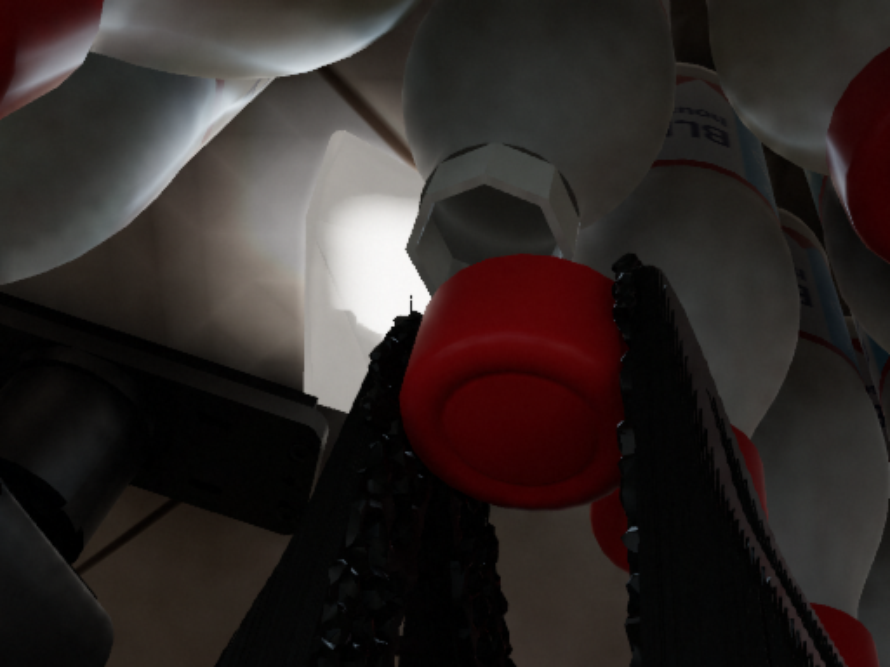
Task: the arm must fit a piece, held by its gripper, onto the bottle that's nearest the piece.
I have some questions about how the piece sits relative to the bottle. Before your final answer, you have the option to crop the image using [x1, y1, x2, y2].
[350, 80, 850, 580]
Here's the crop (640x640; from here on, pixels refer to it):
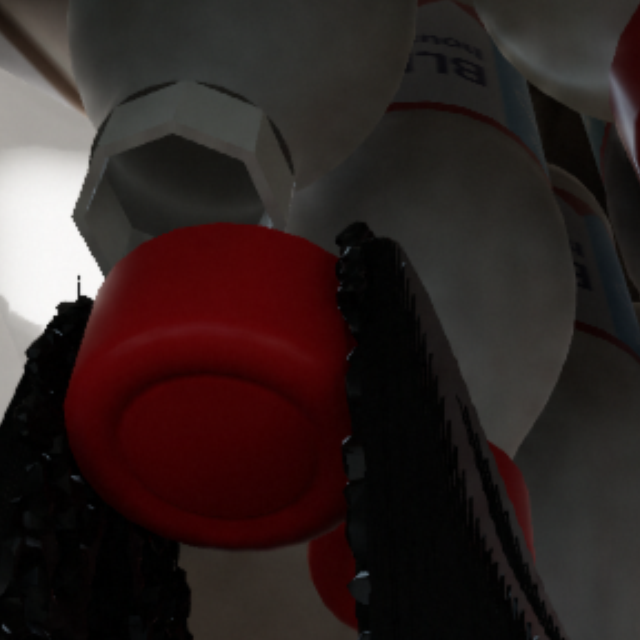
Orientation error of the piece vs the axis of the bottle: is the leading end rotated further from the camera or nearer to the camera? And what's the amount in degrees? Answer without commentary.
Nearer, 5 degrees
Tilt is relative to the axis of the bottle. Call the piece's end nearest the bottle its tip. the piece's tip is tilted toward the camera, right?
yes
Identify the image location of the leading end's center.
x=237, y=347
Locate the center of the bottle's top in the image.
x=176, y=221
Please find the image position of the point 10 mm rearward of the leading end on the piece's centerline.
x=224, y=419
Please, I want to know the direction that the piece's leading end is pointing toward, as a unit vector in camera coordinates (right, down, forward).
[0.20, -0.63, 0.75]
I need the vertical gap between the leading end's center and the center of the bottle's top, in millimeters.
19.7 mm
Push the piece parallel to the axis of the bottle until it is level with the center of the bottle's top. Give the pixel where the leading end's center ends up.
x=257, y=245
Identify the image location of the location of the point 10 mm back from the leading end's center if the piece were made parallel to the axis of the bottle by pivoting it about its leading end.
x=225, y=412
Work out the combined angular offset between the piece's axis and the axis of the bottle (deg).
5 degrees
